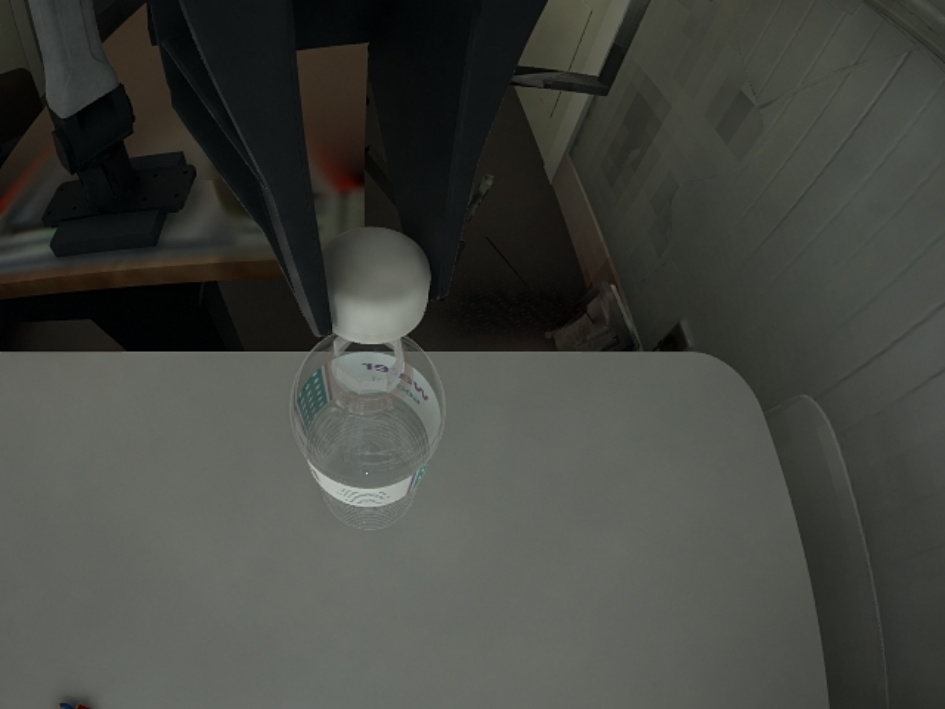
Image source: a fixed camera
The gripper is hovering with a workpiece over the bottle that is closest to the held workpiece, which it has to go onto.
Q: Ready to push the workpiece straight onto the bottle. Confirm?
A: No. Shift the workpiece 0.0034 m away from the camera. Then guide it straight on.
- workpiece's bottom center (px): [371, 296]
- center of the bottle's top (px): [367, 349]
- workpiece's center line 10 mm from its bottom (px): [372, 270]
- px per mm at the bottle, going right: 3.1
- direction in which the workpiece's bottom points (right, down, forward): [-0.22, 0.51, 0.83]
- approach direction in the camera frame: [-0.20, 0.49, 0.85]
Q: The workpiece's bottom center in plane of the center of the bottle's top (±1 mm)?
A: no
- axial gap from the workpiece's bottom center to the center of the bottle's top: 0.0331 m
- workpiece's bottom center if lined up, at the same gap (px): [369, 285]
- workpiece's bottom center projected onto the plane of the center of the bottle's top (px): [369, 359]
